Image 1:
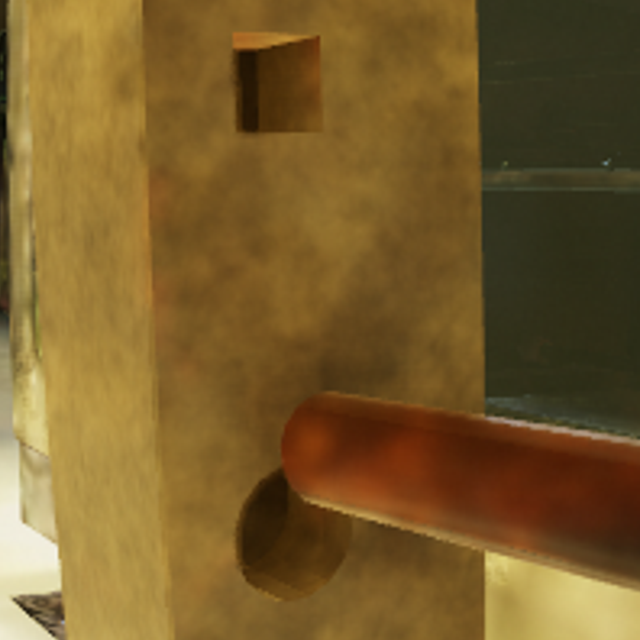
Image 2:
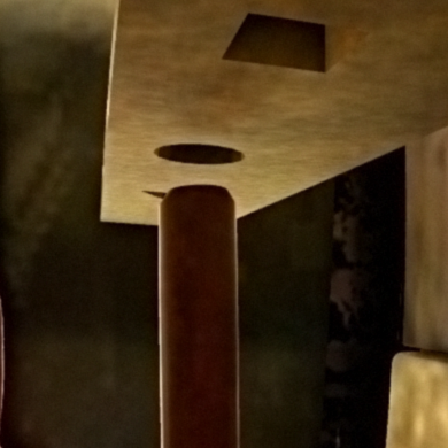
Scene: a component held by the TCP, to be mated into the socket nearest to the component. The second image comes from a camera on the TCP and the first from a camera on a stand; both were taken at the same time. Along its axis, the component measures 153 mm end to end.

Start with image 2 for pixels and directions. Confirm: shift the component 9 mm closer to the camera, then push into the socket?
Not yet. That move goes the wrong way. Swing the component's tail end 4° left, pivoting on its leading end. Shift the component 9 mm farther from the camera. Then guide it straight in.
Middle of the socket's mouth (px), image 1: (295, 532)
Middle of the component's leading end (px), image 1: (314, 444)
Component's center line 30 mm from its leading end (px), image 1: (589, 499)
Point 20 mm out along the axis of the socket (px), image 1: (433, 590)
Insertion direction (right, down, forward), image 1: [-0.57, -0.14, 0.81]
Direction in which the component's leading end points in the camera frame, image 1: [-0.61, -0.10, 0.78]
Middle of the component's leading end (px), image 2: (197, 190)
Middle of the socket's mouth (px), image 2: (199, 154)
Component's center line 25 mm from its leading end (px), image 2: (199, 408)
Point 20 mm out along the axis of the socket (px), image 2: (190, 307)
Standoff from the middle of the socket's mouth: 6 mm
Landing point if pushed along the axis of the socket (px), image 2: (200, 138)
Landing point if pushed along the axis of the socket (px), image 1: (276, 433)
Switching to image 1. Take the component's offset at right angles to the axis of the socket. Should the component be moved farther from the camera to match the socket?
Yes
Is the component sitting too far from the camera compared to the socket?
No
